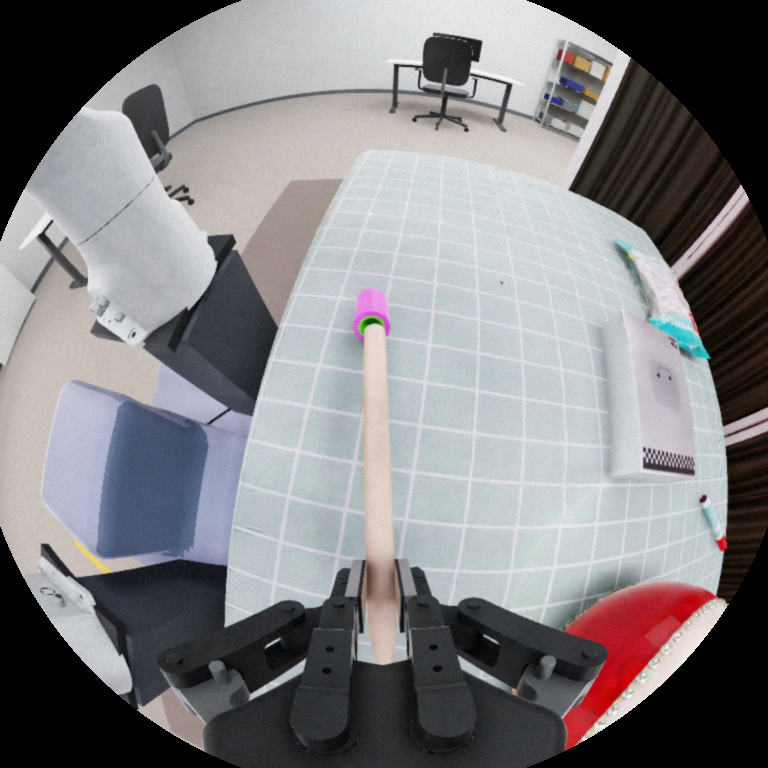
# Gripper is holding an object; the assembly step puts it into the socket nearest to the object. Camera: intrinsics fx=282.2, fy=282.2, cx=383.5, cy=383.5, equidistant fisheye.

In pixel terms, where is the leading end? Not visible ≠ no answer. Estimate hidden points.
(374,328)
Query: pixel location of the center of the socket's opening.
(371,327)
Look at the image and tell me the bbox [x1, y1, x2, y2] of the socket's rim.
[360, 318, 382, 336]
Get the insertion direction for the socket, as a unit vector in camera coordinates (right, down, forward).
[-0.04, -0.65, 0.76]
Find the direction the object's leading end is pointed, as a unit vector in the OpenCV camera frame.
[-0.03, -0.88, 0.48]
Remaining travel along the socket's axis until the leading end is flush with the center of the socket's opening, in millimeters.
4.1 mm
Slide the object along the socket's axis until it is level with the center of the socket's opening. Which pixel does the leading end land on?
(374,325)
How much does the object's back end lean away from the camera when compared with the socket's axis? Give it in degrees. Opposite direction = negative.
20
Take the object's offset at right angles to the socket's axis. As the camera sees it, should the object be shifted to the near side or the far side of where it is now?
the far side
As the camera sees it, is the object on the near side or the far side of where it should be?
the near side
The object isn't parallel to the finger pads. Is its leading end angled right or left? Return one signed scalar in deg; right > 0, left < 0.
-1
